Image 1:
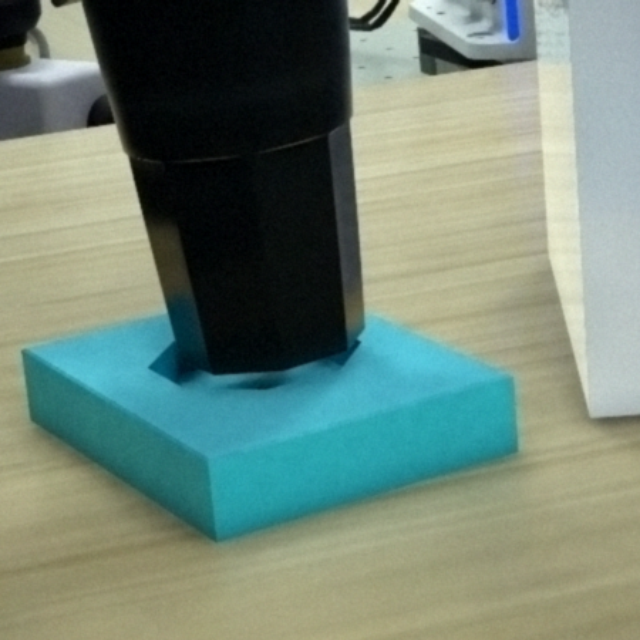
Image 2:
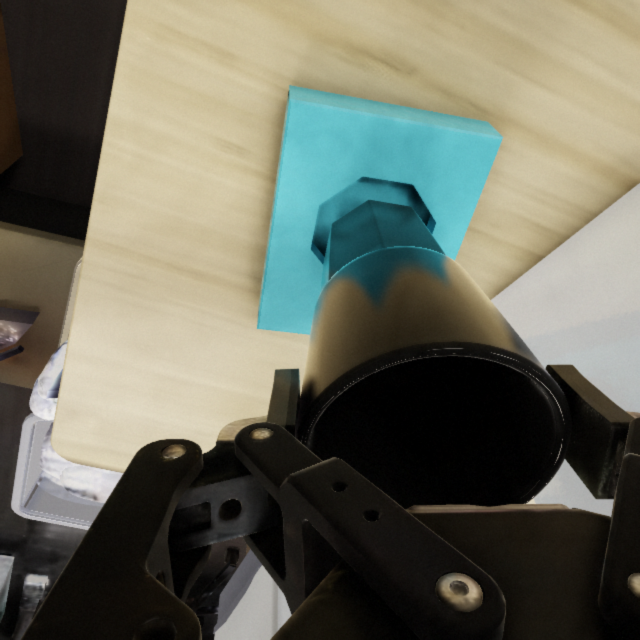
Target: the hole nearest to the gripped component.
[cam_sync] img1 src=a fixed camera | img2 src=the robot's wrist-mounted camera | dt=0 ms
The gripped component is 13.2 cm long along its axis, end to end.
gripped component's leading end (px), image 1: (273, 346)
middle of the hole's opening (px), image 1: (255, 354)
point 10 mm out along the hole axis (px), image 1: (251, 321)
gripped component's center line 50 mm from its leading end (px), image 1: (245, 177)
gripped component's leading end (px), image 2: (377, 250)
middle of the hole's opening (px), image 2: (372, 236)
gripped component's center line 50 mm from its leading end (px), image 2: (391, 304)
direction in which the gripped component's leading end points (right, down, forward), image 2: [-0.02, -0.55, 0.83]
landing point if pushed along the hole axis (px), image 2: (376, 247)
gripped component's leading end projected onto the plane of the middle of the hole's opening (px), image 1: (274, 356)
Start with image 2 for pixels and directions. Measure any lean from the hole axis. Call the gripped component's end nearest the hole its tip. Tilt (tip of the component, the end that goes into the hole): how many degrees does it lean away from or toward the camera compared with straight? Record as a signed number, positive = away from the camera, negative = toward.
4°
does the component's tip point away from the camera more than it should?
yes
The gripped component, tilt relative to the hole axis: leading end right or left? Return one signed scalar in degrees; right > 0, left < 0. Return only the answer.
0
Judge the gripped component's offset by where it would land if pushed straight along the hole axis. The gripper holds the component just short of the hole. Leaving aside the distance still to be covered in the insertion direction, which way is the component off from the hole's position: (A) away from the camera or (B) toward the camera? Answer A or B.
A
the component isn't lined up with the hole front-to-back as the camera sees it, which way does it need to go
forward, toward the camera
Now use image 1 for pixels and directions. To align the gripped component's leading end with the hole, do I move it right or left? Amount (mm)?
left, 6 mm
